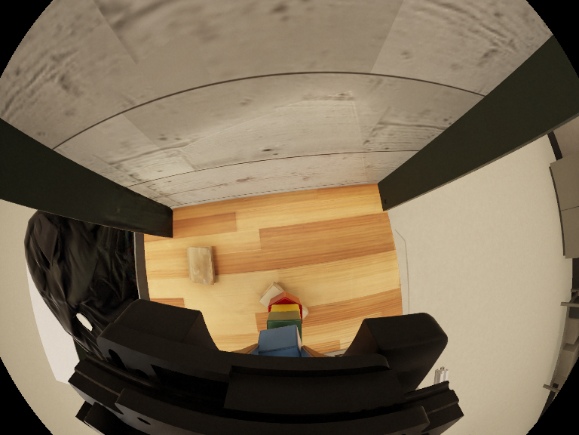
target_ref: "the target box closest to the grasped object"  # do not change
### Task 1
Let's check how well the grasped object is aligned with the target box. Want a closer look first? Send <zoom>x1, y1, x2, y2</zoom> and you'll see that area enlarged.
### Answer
<zoom>230, 280, 330, 380</zoom>
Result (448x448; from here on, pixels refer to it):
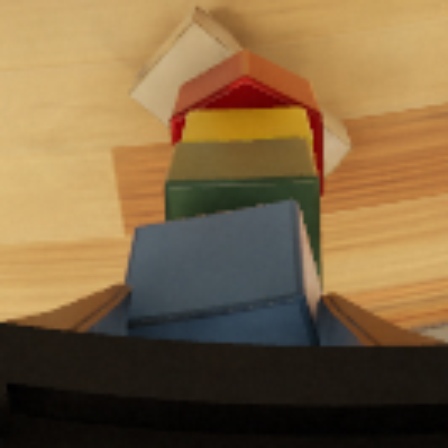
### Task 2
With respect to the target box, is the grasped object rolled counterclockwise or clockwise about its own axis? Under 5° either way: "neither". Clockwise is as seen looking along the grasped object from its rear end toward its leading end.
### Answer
Counterclockwise
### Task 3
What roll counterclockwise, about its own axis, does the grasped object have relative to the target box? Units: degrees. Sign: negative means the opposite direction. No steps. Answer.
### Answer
11
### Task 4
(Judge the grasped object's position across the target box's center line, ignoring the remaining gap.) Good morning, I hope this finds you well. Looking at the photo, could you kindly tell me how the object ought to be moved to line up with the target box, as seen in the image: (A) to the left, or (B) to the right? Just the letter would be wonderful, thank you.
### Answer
B
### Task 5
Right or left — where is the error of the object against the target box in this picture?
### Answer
Left
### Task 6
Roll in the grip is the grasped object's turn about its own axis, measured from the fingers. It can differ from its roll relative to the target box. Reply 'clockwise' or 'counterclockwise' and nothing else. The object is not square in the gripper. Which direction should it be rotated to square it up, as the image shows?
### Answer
clockwise
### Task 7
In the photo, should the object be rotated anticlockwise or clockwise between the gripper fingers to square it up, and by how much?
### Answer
It should be rotated 16° clockwise between the fingers.
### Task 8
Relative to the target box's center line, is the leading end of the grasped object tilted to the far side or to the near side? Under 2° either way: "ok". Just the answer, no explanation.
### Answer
Near side
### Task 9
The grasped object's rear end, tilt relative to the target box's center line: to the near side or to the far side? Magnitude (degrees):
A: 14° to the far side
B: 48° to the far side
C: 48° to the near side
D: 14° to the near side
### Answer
A
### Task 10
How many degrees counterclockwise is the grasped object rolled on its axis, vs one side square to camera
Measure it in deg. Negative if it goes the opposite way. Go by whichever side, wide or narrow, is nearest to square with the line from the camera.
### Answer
14
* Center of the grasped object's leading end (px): (234, 279)
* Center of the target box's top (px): (243, 249)
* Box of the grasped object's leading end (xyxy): [132, 195, 332, 353]
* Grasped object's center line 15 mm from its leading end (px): (233, 333)
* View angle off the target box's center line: 22°
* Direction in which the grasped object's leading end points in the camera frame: [-0.01, -0.09, 1.00]
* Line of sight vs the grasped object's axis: 37°
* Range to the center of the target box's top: 19.4 cm
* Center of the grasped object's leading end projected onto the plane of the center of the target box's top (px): (235, 251)
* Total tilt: 14°
